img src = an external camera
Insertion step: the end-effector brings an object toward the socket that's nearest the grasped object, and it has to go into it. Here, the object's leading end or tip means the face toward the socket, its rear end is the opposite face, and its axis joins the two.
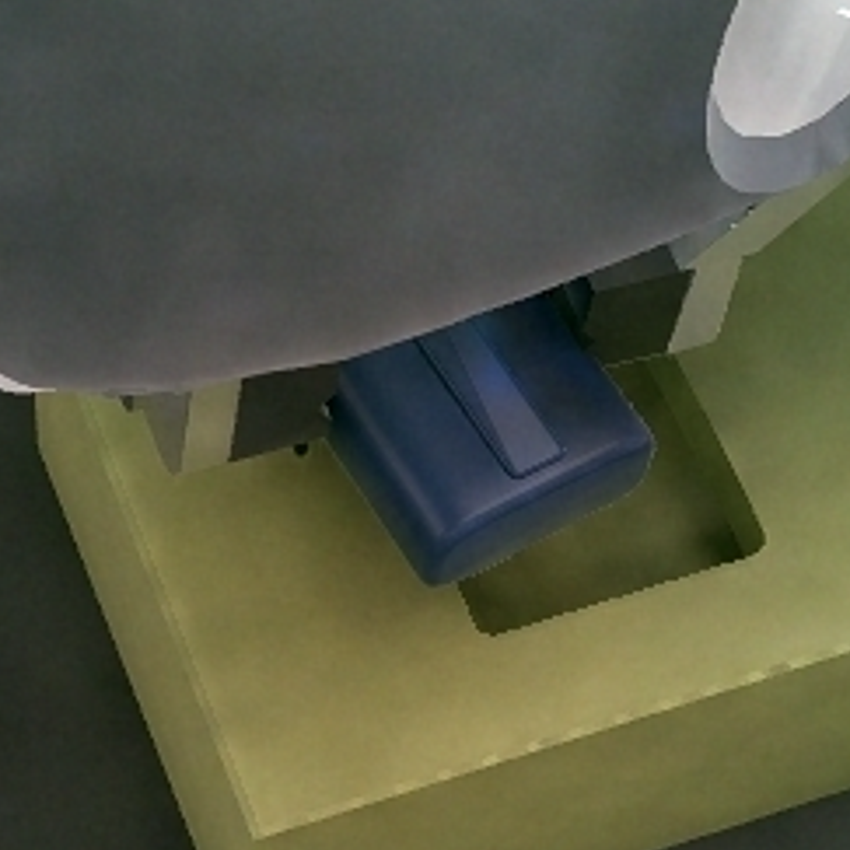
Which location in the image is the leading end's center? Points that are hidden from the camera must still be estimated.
(425, 391)

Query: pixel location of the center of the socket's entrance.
(543, 409)

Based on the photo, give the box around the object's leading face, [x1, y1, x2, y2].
[226, 199, 621, 593]

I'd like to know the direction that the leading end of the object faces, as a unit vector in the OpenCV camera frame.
[-0.12, 0.46, 0.88]

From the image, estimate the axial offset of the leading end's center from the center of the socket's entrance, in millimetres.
5.6

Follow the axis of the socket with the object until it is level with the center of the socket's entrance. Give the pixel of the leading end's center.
(422, 423)

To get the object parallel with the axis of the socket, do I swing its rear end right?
no

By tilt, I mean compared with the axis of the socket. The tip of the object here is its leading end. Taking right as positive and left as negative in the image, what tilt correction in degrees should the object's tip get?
5°

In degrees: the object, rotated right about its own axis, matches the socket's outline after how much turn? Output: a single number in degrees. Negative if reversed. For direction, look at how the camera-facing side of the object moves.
-12

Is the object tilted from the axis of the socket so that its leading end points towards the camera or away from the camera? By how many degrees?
1 deg away

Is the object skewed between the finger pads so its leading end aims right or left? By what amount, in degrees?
0 deg

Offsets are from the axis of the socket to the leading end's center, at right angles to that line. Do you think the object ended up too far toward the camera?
Yes

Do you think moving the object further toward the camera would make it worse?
Yes

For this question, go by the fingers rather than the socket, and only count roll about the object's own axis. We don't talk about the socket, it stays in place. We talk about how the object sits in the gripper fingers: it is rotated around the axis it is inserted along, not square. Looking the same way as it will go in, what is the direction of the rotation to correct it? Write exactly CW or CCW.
CW

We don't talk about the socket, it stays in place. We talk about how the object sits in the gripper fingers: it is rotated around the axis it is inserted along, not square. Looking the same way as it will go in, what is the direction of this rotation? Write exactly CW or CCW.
CCW
